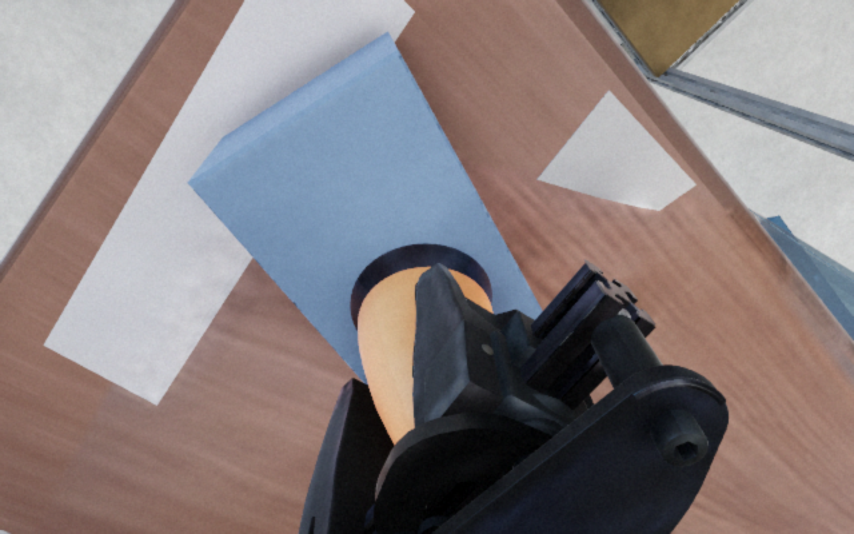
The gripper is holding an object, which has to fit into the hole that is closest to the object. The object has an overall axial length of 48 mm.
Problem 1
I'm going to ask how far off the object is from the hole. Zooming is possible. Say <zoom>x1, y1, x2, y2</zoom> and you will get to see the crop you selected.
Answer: <zoom>280, 190, 550, 460</zoom>
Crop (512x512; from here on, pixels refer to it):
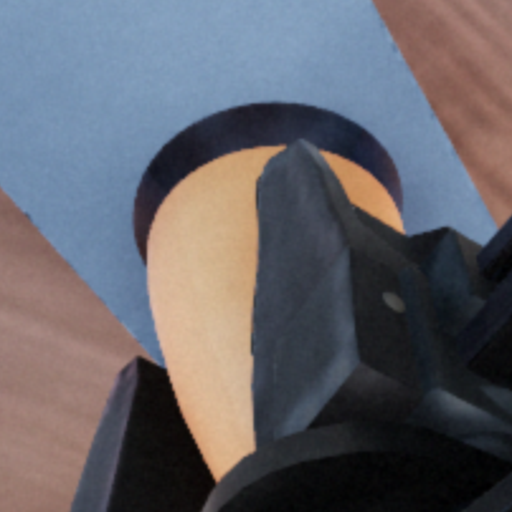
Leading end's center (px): (275, 248)
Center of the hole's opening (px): (269, 219)
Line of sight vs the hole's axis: 35 degrees
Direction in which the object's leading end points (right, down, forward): [-0.10, -0.51, 0.86]
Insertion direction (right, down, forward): [-0.12, -0.49, 0.86]
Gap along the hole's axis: 2 mm
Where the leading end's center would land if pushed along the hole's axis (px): (273, 240)
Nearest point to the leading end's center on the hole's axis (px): (271, 227)

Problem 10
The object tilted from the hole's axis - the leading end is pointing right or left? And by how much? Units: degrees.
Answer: Right, 1 degree

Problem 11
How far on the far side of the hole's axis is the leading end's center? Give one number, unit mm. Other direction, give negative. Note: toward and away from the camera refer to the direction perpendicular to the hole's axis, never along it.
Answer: 4

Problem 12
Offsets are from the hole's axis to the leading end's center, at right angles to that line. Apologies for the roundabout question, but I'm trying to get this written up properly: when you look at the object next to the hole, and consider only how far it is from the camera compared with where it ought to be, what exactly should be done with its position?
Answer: Move it closer to the camera
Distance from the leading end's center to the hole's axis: 4 mm
